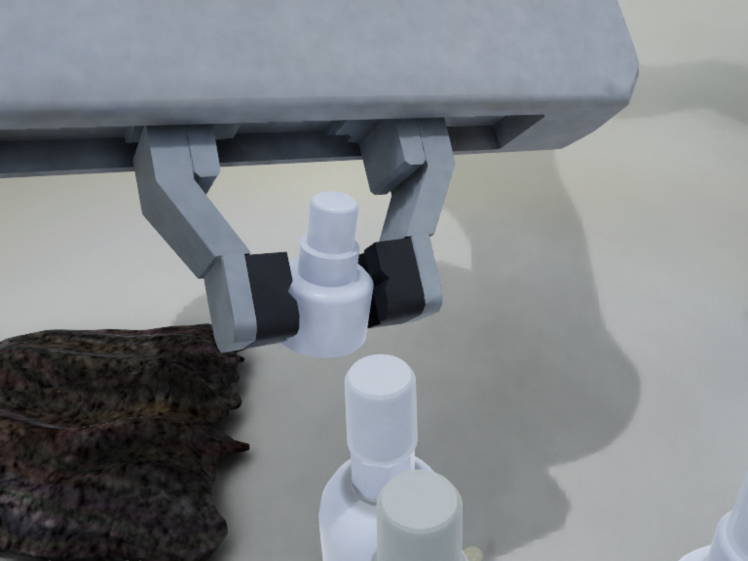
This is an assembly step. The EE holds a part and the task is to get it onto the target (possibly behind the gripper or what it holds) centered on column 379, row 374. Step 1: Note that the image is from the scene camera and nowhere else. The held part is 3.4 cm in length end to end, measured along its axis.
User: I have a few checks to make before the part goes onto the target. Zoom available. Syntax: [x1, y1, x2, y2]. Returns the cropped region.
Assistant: [150, 170, 440, 460]
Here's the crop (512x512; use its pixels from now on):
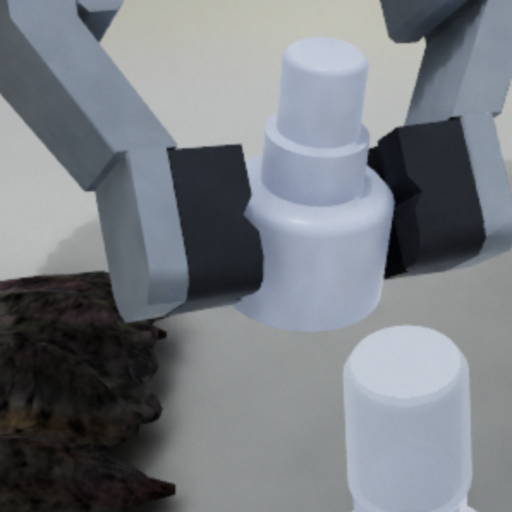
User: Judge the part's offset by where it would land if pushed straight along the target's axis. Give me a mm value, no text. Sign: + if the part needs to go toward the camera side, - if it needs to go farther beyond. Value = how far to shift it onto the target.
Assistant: 2.7
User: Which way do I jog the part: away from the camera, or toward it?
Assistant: toward
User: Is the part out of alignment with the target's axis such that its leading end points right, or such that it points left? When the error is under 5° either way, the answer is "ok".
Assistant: left
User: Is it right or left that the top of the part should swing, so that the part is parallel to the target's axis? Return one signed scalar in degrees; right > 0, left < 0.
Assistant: -9.4
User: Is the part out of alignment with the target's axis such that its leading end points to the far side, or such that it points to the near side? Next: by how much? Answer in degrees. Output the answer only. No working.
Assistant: near side, 2.9°
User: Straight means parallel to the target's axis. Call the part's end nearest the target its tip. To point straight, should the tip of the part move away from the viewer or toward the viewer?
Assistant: away
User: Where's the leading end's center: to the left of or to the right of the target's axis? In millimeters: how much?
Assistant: left, 13.6 mm
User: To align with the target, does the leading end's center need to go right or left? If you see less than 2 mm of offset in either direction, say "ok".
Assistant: right
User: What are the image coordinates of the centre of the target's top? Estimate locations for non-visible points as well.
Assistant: (405, 360)
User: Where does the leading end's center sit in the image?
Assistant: (300, 283)
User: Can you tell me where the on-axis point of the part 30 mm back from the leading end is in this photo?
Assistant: (323, 81)
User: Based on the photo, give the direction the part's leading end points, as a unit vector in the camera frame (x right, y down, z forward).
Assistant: [-0.13, 0.86, 0.50]
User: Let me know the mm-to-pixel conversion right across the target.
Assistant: 7.3
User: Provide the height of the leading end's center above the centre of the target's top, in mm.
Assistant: 12.3 mm
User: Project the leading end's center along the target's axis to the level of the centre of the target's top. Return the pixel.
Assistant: (306, 354)
